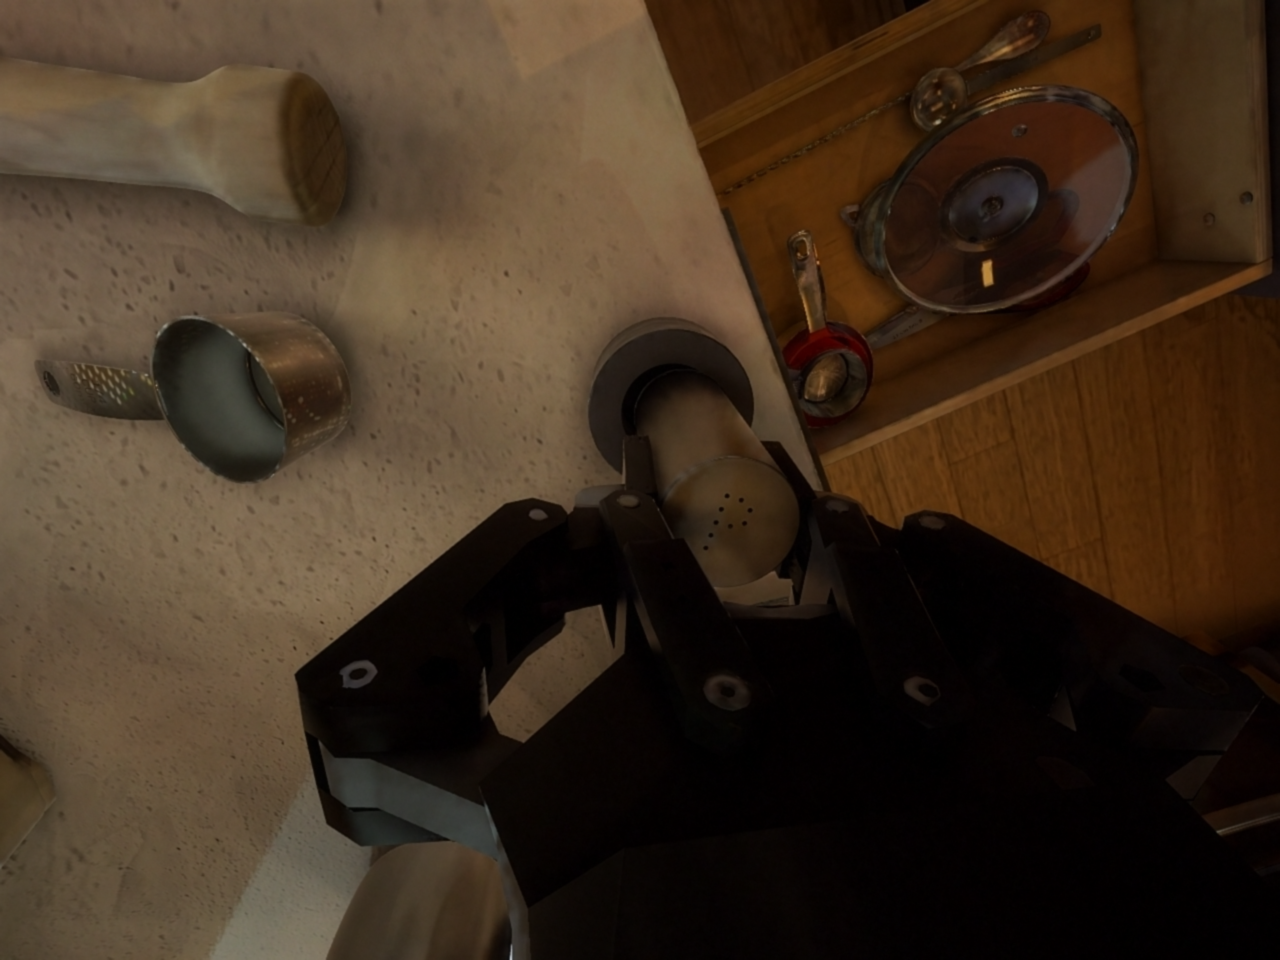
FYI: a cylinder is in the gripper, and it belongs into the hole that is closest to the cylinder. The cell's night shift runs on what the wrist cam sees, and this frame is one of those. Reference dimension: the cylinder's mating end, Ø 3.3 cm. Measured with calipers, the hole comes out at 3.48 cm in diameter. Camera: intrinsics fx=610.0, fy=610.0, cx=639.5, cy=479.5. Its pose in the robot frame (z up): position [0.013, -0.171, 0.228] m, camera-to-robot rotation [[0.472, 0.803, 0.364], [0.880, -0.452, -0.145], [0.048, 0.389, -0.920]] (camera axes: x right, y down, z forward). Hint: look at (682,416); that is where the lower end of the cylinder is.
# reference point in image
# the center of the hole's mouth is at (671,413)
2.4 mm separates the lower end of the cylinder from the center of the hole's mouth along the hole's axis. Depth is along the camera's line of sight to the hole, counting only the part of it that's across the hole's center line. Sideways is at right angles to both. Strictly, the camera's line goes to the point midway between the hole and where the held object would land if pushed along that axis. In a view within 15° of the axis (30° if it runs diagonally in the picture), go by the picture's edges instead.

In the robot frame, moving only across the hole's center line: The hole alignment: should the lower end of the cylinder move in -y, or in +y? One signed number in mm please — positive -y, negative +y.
+2.8

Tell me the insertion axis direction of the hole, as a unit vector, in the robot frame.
[0.00, 0.00, -1.00]

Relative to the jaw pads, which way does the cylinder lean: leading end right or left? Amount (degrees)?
right, 0.3 degrees

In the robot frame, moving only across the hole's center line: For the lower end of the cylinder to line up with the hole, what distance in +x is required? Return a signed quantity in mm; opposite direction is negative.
-1.8

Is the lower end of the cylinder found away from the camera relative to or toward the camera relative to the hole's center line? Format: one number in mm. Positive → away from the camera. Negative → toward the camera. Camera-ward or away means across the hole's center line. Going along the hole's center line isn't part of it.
+1.4

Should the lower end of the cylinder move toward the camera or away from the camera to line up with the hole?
toward

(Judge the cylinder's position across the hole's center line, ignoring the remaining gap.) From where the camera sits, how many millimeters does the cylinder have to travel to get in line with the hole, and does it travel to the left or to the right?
3.0 mm, to the left

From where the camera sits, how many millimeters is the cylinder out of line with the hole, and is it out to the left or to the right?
3.0 mm, to the right

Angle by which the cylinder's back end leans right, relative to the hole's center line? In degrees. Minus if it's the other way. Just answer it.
+0.6

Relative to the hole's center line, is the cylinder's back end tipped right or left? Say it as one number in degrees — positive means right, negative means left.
+0.6

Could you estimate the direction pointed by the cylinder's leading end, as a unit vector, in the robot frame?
[0.00, -0.01, -1.00]

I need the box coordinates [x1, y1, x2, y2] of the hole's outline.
[621, 363, 721, 461]

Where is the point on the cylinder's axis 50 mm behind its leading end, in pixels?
(705,472)

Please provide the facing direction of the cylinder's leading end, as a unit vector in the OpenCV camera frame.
[-0.06, -0.39, 0.92]

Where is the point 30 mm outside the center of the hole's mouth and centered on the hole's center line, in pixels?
(681,443)

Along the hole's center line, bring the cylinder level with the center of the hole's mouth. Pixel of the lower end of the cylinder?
(681,414)

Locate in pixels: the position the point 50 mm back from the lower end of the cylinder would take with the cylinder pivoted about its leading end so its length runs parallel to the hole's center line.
(703,472)

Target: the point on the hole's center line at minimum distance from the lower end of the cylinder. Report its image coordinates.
(672,416)
